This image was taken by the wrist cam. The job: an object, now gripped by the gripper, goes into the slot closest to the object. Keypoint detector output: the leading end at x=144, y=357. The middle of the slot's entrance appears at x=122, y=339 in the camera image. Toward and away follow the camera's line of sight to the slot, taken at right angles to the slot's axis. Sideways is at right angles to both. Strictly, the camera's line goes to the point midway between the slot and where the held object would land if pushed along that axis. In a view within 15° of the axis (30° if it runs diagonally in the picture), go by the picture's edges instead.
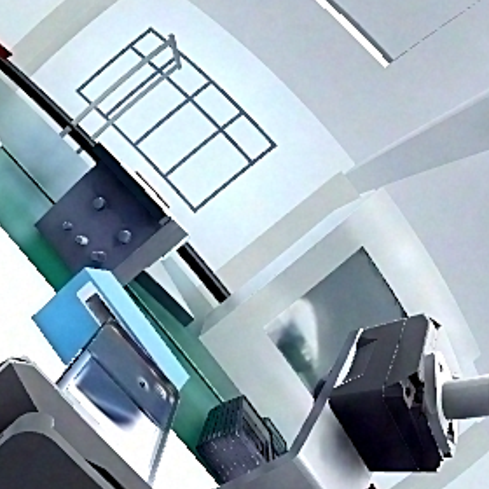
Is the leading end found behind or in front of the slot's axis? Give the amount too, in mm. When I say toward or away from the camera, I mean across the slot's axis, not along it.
in front, 13.7 mm
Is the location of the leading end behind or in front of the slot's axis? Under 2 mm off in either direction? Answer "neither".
in front
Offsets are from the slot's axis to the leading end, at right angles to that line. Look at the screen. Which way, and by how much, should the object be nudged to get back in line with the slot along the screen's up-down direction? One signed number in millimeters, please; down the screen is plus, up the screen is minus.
-18.5 mm
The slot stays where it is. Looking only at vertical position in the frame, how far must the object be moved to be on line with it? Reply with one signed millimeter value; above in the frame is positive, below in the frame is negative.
+18.5 mm
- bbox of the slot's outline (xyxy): [84, 291, 161, 388]
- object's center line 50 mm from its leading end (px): x=126, y=393
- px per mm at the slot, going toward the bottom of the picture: 1.3
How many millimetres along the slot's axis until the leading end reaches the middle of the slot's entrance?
Can't tell exactly from this far: probably 1 to 33 mm. A closer look would settle it.
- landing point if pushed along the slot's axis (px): x=148, y=355
